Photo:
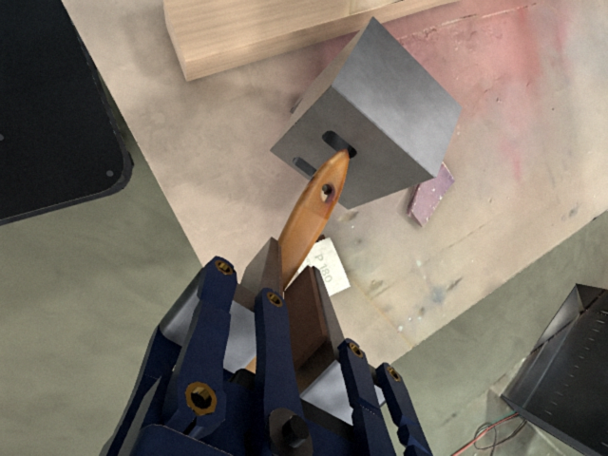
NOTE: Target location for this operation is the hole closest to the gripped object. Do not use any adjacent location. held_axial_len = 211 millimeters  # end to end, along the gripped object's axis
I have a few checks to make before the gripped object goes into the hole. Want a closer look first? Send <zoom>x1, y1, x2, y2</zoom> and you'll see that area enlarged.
<zoom>250, 110, 410, 270</zoom>
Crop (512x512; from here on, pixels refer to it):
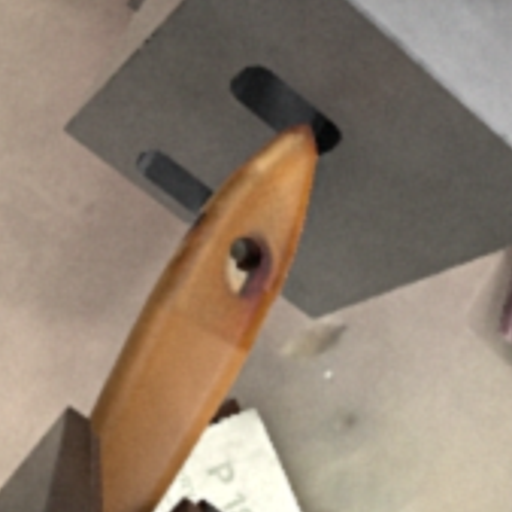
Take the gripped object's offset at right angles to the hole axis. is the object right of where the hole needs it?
yes
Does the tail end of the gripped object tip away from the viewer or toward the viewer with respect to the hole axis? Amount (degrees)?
Away, 1.4 degrees
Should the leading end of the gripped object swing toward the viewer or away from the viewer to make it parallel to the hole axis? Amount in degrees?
Away, 1.4 degrees
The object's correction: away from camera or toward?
Away from the camera.
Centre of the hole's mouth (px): [285, 112]
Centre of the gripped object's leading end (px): [305, 127]
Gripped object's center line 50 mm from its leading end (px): [188, 343]
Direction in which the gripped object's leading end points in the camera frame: [0.45, -0.83, 0.35]
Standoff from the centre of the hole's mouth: 2.4 mm
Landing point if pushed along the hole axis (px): [310, 118]
